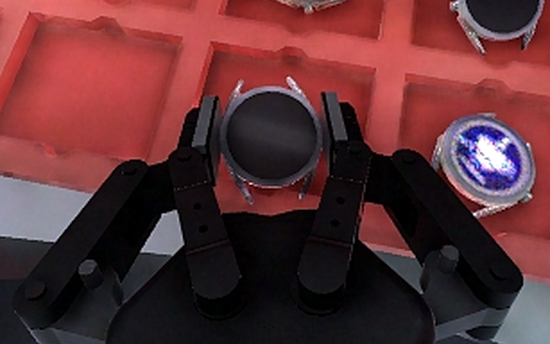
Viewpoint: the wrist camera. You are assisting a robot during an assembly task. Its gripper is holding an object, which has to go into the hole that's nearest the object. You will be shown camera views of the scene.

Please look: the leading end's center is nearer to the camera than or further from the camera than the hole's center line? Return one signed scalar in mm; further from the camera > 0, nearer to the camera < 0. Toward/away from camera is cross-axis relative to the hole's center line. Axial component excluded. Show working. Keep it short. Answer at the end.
Leading end at (270, 139), hole at (278, 116)
Gap along the axis ≈ 14.9 mm
Pushed straight in, it lands at (272, 147)
Its miss has a component of 29.7 px nearer to the camera
Scale that way ≈ 1.89 px/mm
Offset = 29.7 / 1.89 = 15.7 mm
So: -15.7
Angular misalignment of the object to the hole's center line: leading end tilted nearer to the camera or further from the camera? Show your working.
Leading end at (270, 139)
10 mm back along its center line: (271, 134)
If it were straight, that would be at (269, 132)
The difference has a component of 2.4 px nearer to the camera
At about 2.15 px/mm, that's 2.4 / 2.15 = 1.1 mm
Its back end leans asin(1.1 / 10) = 6° that way, so its leading end points further from the camera
So: further
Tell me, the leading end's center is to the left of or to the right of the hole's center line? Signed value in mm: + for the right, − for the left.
-5.8
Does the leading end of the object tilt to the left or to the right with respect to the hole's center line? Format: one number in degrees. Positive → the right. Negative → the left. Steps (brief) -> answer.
Leading end at (270, 139)
10 mm back along its center line: (271, 134)
If it were straight, that would be at (269, 132)
The difference has a component of 2.4 px to the right
At about 2.26 px/mm, that's 2.4 / 2.26 = 1.1 mm
Its back end leans asin(1.1 / 10) = 6° that way, so its leading end points to the left
So: -6
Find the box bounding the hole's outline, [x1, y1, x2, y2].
[170, 33, 378, 212]
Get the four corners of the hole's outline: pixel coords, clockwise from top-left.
(212, 33), (378, 60), (356, 212), (170, 176)
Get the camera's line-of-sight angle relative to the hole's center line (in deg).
20
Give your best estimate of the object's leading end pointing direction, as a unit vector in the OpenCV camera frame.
[-0.10, 0.24, 0.97]
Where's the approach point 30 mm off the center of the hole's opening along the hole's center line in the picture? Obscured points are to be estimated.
(275, 94)
